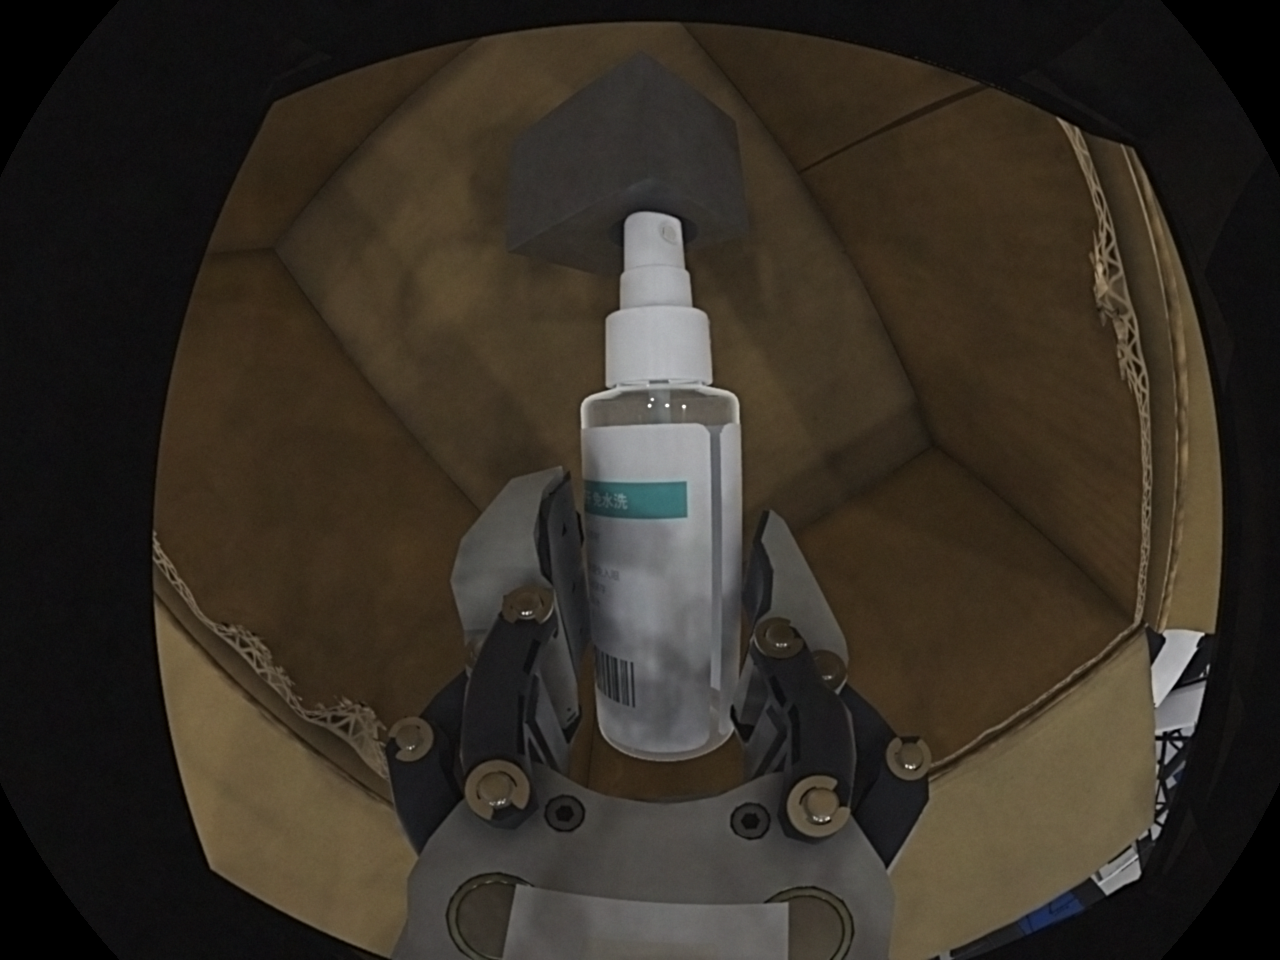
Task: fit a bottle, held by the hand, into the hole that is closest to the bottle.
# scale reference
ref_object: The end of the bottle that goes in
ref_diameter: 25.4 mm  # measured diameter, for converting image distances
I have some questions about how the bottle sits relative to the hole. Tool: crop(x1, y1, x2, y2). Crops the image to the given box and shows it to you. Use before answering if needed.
crop(320, 70, 890, 640)
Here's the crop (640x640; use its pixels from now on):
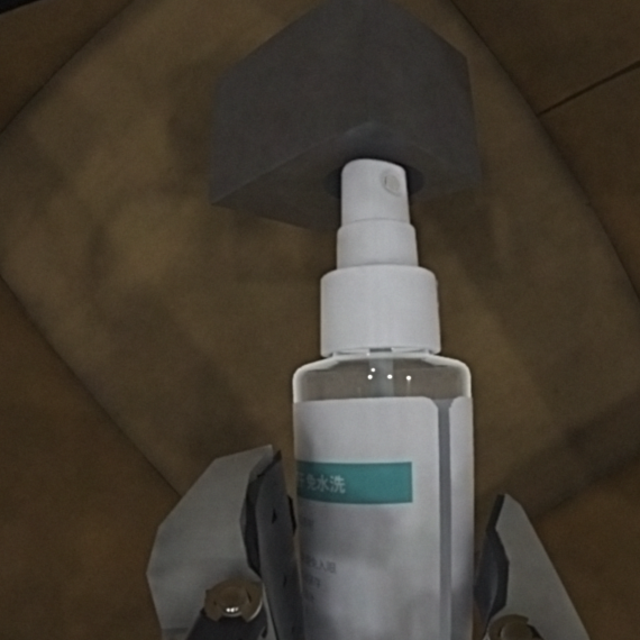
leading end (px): (373, 169)
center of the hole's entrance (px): (373, 183)
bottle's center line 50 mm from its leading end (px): (381, 377)
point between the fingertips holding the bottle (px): (388, 506)
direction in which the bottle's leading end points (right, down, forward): [-0.03, -1.00, -0.09]
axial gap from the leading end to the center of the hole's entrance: 3 mm
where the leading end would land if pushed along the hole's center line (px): (372, 158)
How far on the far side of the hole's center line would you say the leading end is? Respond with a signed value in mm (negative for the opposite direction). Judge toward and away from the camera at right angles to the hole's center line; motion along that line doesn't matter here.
-15
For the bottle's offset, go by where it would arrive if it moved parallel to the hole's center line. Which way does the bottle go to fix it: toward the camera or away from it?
Away from the camera, 15 mm.
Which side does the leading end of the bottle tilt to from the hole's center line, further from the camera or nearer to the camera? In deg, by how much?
nearer, 1°
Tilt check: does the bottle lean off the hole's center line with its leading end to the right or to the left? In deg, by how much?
0°
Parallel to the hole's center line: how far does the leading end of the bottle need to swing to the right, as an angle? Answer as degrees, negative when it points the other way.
0
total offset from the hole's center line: 15 mm
